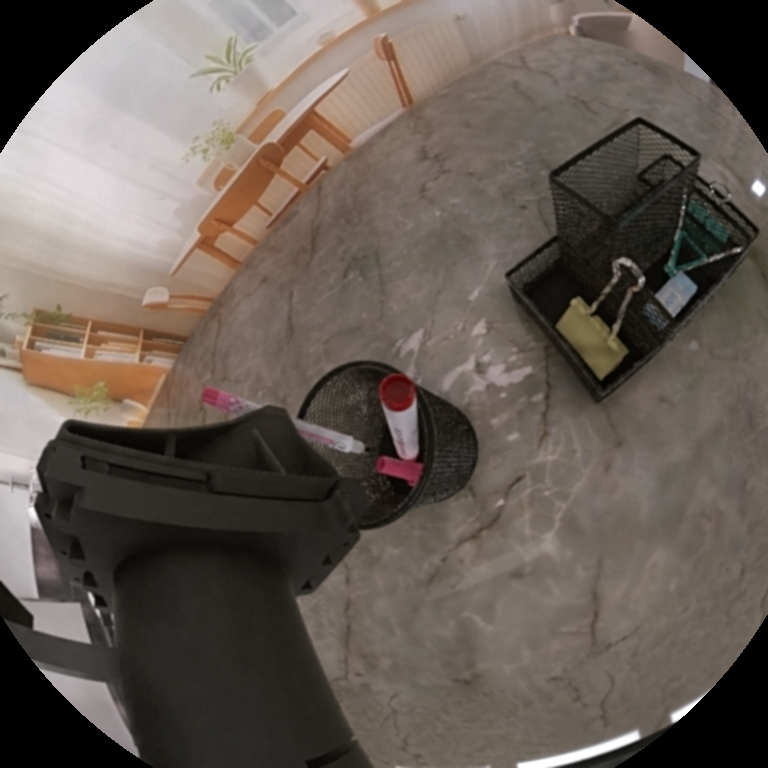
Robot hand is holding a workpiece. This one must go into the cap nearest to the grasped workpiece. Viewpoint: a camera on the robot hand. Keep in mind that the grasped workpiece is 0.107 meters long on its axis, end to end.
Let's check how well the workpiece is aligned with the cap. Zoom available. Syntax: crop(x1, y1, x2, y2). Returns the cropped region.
crop(310, 410, 410, 510)
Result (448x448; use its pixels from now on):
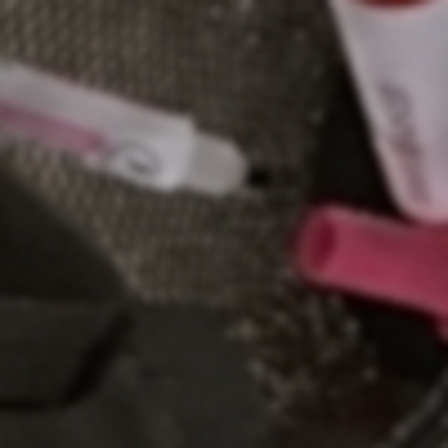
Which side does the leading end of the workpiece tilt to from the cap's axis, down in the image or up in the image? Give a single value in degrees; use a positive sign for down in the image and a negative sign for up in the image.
1
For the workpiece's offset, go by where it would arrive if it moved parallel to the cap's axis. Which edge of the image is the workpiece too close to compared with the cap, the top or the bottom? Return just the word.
top
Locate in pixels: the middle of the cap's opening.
x=316, y=242
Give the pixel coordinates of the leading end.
x=272, y=183
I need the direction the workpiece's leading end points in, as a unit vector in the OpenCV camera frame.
[0.84, 0.35, 0.41]
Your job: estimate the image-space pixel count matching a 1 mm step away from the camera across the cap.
3.5
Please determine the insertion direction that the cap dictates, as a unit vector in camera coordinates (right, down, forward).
[0.84, 0.33, 0.44]
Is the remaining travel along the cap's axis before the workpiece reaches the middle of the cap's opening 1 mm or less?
No
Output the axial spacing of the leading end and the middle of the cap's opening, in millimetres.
9.4
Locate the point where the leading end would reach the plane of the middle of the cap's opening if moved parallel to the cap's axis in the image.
x=327, y=198
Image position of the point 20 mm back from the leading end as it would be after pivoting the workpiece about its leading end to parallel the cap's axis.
x=146, y=148
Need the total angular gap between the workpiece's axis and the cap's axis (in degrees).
2
